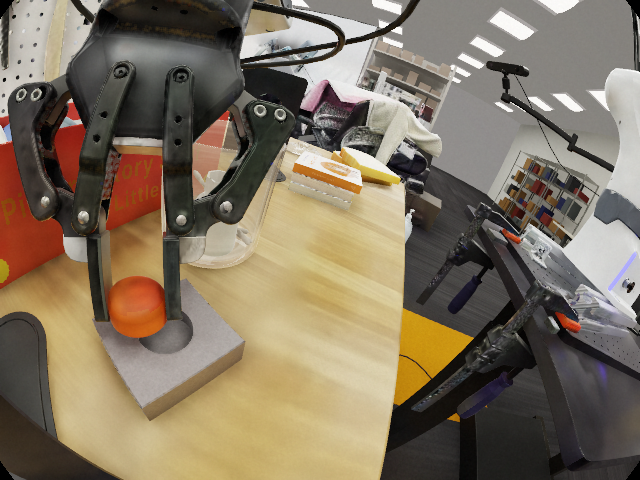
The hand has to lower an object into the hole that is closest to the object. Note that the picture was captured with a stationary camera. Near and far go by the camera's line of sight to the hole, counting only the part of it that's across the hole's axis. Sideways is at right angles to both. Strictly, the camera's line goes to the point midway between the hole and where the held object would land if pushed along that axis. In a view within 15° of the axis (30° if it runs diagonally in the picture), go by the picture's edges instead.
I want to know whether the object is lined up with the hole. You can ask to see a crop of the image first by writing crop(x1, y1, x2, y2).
crop(60, 230, 240, 410)
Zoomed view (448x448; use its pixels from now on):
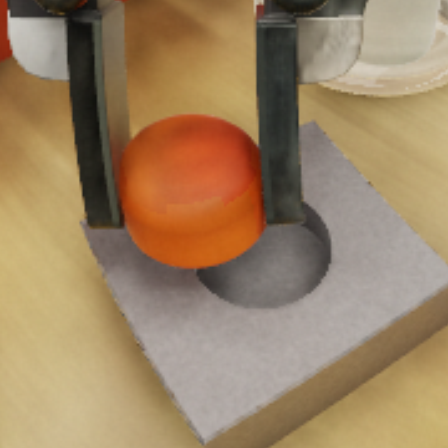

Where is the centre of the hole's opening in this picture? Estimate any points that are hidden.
(260, 245)

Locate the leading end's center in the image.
(197, 211)

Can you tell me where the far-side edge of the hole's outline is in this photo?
(247, 189)

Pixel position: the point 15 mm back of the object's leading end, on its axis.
(185, 150)

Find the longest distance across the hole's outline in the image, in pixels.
142 px

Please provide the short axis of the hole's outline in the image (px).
120 px

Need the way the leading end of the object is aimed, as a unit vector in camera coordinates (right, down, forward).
[-0.25, 0.87, 0.42]

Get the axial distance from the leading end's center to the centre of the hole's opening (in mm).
13.8 mm

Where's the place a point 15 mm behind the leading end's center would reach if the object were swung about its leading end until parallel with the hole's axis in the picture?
(186, 157)

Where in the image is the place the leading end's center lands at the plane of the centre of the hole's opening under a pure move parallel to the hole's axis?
(207, 253)

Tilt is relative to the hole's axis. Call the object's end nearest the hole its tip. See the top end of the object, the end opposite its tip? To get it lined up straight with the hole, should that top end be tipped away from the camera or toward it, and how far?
Toward the camera, 7 degrees.

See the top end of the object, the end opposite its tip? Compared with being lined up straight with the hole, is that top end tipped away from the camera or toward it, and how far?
Away from the camera, 7 degrees.

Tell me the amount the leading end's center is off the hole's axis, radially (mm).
11.6 mm

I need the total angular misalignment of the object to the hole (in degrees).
7°
